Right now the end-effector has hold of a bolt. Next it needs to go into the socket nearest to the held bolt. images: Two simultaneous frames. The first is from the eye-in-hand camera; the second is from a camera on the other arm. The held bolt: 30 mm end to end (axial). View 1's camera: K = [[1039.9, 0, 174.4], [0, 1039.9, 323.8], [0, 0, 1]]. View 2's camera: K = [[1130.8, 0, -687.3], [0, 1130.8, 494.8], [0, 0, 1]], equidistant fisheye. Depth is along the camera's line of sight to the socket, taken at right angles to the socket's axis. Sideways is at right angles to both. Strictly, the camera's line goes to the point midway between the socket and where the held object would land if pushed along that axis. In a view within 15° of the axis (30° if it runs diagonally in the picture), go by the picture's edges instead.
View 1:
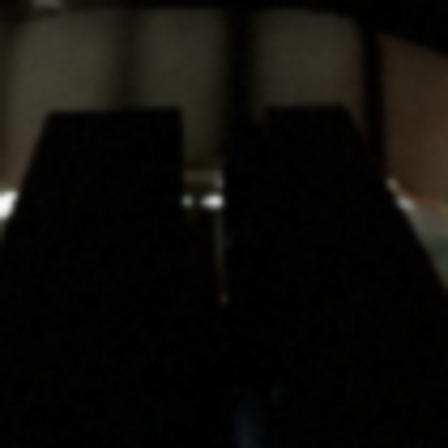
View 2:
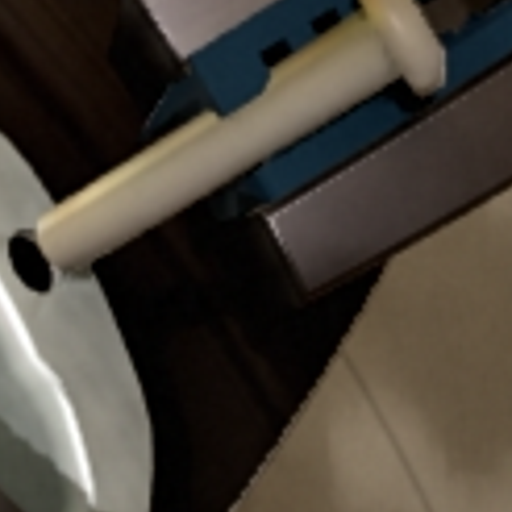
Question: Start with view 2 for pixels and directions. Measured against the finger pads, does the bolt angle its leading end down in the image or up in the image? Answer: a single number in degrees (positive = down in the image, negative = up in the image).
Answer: 0

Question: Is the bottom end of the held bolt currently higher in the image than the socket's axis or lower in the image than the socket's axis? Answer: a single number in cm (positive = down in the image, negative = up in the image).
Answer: -0.01

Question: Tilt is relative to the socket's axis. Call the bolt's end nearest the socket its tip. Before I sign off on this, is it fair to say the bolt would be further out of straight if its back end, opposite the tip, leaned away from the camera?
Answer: Yes
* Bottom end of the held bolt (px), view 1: [194, 212]
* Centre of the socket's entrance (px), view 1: [196, 190]
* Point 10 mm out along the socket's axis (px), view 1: [194, 305]
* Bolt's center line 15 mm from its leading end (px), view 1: [200, 366]
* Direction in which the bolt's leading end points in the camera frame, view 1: [-0.02, -0.85, 0.53]
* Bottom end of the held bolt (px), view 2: [50, 248]
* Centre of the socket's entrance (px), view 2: [35, 261]
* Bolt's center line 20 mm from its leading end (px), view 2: [290, 100]
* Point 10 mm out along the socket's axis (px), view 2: [120, 199]
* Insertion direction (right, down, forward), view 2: [0.00, 0.20, 0.98]
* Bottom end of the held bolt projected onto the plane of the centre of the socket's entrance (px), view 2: [34, 259]
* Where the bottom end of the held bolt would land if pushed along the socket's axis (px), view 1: [195, 190]
